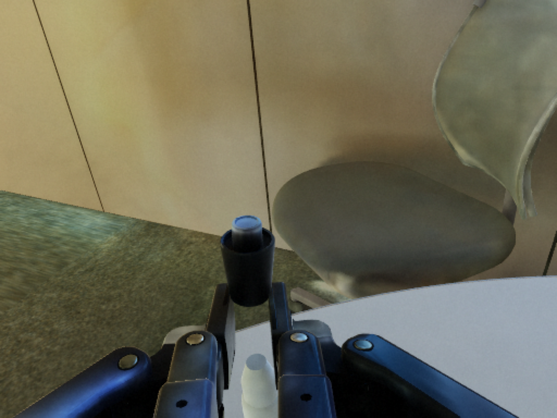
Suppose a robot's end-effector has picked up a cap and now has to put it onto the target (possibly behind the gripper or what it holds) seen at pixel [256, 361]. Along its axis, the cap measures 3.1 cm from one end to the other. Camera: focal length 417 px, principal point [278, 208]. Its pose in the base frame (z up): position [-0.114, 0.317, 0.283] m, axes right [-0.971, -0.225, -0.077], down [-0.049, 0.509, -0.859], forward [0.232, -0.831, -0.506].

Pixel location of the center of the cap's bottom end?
[250, 293]
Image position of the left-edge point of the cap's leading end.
[229, 295]
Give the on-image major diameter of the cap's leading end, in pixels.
42 px
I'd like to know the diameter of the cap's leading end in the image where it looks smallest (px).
27 px
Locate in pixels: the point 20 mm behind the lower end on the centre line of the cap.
[247, 248]
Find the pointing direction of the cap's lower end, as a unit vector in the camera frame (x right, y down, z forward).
[0.01, 0.88, 0.47]
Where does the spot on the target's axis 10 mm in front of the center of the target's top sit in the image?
[253, 344]
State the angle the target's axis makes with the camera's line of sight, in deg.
40°
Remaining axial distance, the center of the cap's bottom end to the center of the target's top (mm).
28.7 mm
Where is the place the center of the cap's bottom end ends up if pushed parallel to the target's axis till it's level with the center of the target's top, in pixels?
[258, 347]
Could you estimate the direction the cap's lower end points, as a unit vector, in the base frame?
[0.06, 0.06, -1.00]
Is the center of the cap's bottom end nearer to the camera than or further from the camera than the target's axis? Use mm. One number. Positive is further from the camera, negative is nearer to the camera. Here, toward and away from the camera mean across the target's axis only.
7.1
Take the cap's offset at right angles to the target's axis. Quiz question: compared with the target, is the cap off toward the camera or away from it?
Away from it
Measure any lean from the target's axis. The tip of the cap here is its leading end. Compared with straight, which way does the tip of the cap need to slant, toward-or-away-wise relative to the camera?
Away from the camera
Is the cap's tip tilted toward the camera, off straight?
Yes.
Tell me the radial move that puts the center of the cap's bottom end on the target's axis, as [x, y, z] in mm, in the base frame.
[-1.2, 7.2, 0.0]
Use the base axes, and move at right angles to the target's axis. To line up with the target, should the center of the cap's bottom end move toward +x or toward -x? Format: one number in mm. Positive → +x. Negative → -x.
-1.2
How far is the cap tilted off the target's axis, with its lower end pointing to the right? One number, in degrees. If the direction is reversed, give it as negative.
-4
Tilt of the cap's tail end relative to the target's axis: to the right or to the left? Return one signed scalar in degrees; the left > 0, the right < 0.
-4
